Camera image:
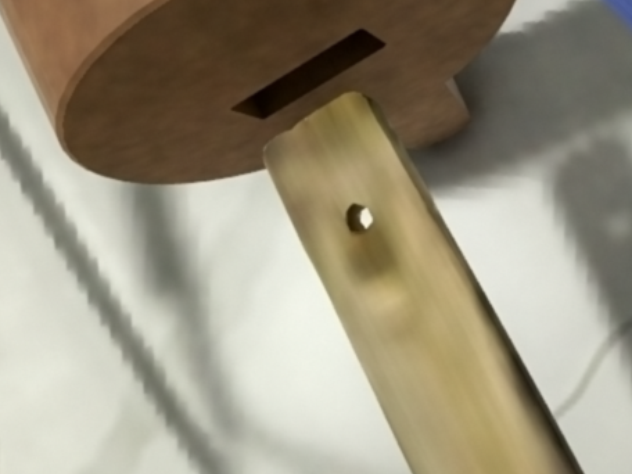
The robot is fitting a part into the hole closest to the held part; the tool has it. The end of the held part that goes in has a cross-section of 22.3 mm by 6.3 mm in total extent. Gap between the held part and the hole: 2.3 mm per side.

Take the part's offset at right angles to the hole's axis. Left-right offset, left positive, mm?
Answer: 2 mm
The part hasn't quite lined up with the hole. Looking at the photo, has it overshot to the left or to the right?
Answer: It has overshot to the left.
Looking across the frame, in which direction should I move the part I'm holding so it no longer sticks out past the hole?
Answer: To the right.
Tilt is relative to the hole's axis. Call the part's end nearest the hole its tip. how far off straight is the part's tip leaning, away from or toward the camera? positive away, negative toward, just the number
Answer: -2°
